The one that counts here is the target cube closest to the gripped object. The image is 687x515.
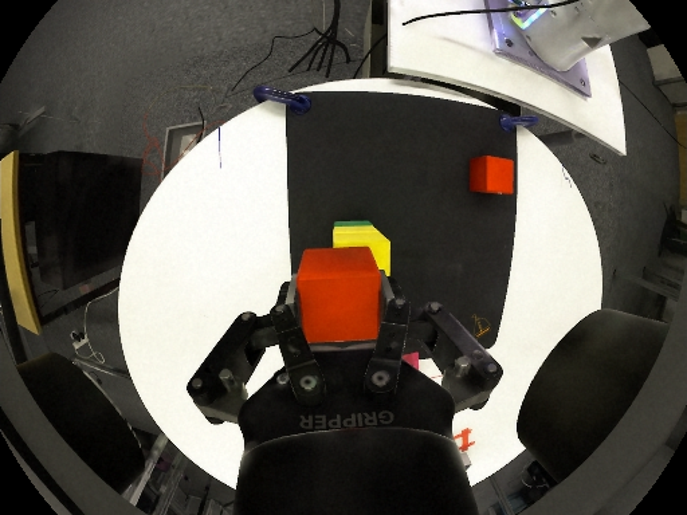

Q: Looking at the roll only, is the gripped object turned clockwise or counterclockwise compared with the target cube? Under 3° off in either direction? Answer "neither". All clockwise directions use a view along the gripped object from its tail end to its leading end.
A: neither
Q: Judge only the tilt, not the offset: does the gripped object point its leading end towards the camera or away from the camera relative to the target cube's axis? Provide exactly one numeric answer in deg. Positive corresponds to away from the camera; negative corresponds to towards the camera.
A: -8
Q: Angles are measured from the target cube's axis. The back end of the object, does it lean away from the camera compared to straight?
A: Yes
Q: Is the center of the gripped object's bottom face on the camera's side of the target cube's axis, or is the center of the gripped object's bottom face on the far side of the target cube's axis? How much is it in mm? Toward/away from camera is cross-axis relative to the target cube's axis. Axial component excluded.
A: camera's side, 5.7 mm
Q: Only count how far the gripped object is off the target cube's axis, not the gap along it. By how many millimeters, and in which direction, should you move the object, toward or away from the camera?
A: 5.7 mm away from the camera
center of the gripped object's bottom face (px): (338, 276)
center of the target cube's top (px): (362, 268)
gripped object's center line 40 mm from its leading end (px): (339, 303)
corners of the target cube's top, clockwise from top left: (334, 242), (390, 240), (389, 292), (336, 295)
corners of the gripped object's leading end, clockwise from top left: (304, 248), (369, 245), (369, 301), (309, 304)
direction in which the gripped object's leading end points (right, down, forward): [-0.04, -0.36, 0.93]
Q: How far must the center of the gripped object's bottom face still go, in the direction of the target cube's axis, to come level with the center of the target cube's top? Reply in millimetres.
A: Can't tell exactly from this far: probably 18 to 42 mm. A closer look would help.
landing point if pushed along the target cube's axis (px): (337, 267)
